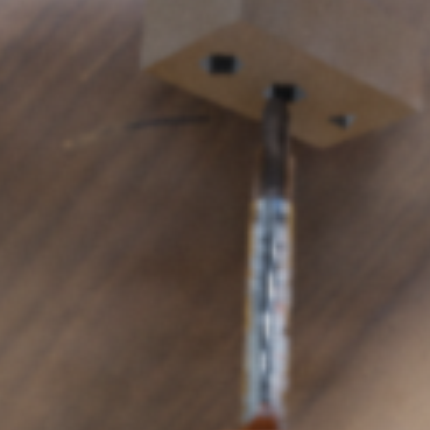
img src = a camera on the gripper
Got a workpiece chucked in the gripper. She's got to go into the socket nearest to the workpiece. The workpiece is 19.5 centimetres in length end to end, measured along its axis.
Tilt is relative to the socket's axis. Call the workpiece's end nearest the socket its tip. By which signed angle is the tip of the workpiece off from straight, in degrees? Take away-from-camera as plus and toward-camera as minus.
+3.9°
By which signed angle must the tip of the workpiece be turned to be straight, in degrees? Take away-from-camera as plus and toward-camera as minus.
-3.9°
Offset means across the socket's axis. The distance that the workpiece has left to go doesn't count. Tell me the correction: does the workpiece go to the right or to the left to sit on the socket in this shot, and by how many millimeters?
To the right, 2 millimeters
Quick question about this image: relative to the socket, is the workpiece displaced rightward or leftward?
It's displaced leftward.
